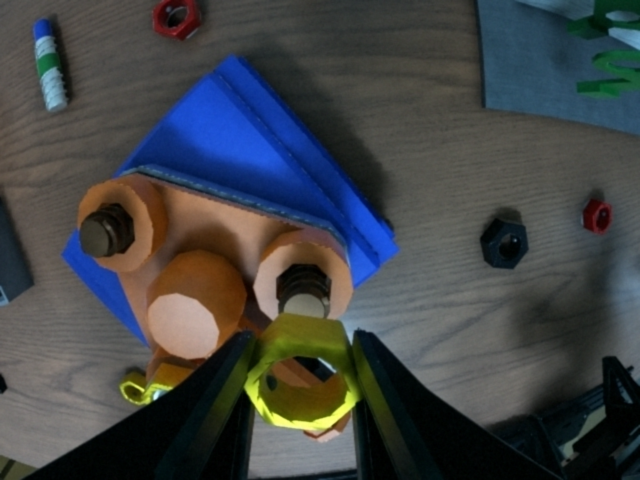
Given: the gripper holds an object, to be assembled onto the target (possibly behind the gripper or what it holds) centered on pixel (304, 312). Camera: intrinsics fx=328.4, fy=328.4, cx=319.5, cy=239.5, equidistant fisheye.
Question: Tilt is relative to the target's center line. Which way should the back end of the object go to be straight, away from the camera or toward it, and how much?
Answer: Away from the camera, 5 degrees.
